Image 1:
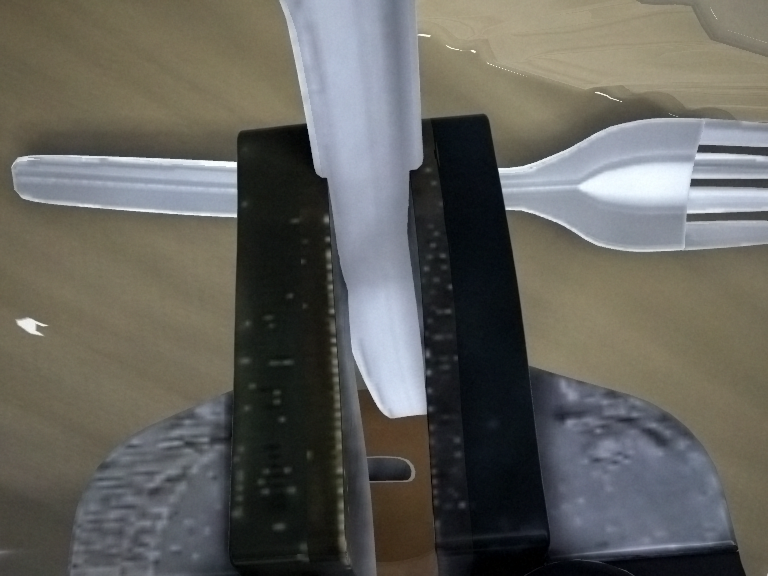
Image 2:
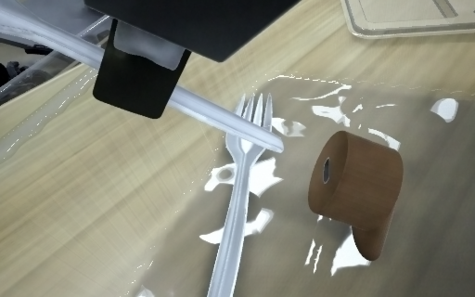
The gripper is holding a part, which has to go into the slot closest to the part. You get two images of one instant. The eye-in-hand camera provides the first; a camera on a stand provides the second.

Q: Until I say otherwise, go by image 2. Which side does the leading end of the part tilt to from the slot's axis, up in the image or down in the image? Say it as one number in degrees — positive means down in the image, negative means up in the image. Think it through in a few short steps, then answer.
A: Leading end at [282, 146]
50 mm back along its center line: [165, 95]
If it were straight, that would be at [161, 102]
The difference has a component of 7.1 px up in the image
At about 2.79 px/mm, that's 7.1 / 2.79 = 2.5 mm
Its rear end leans asin(2.5 / 50) = 3° that way, so its leading end points down in the image
=> 3

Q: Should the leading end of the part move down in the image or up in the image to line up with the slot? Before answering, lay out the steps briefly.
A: Leading end at [282, 146], slot at [326, 170]
Gap along the axis ≈ 19.6 mm
Pushed straight in, it lands at [328, 163]
Its miss has a component of 8.1 px up in the image
Scale that way ≈ 2.52 px/mm
Offset = 8.1 / 2.52 = 3.2 mm
=> down

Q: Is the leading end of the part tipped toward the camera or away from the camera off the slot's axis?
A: away

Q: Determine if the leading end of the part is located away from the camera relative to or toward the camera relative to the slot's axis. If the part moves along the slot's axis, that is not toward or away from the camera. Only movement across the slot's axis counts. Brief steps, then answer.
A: Image 2: leading end at [282, 146], slot at [326, 170]
Image 1: leading end at [410, 411], slot at [377, 469]
Let g be the gap along the axis, d the offset away from image 2's camera, and s the offset downward in image 2
s ≈ -3.2 mm
In image 2 it looks 18.9 mm out along the axis: 0.95 g + 0.32 d = 18.9
In image 1 it looks 3.2 mm across the axis (right is positive): 0.55 d - 0.84 s = 3.2
Solving: g = 19.6 mm, d = 0.9 mm
=> away

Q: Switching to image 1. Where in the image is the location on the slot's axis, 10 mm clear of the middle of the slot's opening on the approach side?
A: [384, 437]

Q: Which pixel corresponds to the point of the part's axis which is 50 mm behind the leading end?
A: [374, 267]

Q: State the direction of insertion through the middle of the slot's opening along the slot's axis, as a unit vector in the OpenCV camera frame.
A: [-0.11, 0.68, 0.73]

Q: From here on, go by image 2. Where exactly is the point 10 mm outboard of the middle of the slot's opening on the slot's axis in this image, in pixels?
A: [303, 162]

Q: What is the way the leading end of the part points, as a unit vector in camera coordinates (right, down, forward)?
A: [0.84, 0.34, 0.43]

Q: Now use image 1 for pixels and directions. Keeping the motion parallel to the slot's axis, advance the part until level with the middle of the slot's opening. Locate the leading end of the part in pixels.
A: [395, 477]

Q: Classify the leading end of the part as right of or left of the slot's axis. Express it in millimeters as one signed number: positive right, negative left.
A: 3.3
